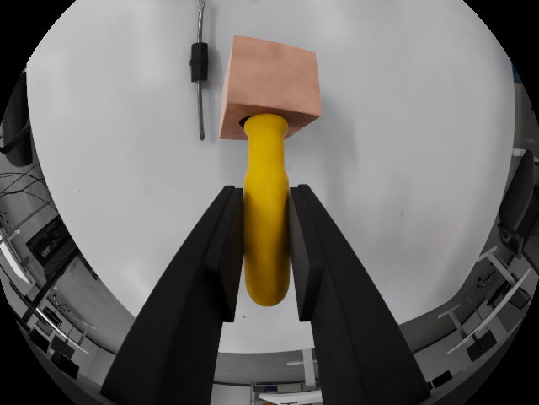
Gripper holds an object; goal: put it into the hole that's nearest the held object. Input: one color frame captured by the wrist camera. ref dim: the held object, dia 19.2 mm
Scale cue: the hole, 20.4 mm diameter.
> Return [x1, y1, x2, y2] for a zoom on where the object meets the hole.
[160, 30, 400, 270]
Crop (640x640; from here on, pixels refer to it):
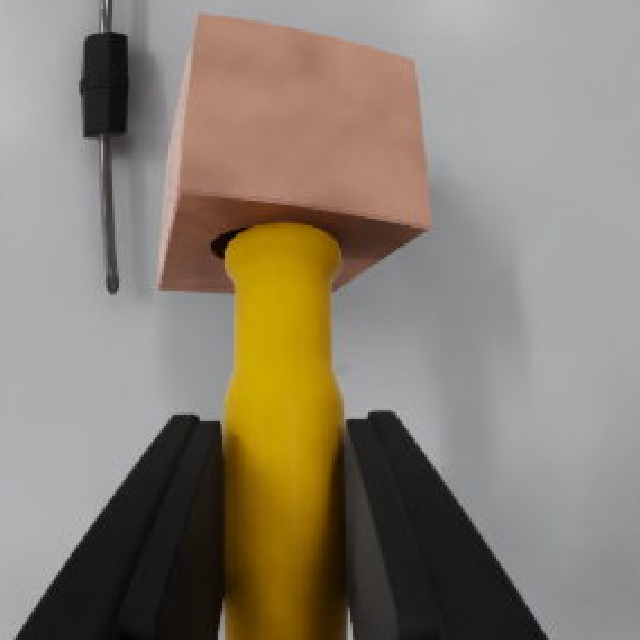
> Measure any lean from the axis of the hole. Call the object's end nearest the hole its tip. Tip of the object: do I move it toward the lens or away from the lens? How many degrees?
Toward the lens, 10°
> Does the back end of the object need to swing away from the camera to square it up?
Yes
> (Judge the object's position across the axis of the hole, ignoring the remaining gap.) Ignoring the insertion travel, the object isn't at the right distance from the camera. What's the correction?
Move it farther from the camera.
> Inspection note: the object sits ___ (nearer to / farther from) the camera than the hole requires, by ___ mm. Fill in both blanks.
Nearer to, 3.4 mm
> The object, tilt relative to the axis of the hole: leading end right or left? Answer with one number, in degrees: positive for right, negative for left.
0
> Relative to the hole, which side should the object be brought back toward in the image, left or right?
Left
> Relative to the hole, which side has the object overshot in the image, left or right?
Right
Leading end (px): (283, 249)
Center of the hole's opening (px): (269, 248)
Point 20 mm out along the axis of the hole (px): (268, 361)
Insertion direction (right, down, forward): [0.01, -1.00, -0.04]
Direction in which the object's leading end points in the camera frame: [-0.01, -0.99, 0.13]
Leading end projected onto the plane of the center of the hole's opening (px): (283, 241)
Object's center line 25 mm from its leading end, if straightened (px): (281, 398)
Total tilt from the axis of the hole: 10°
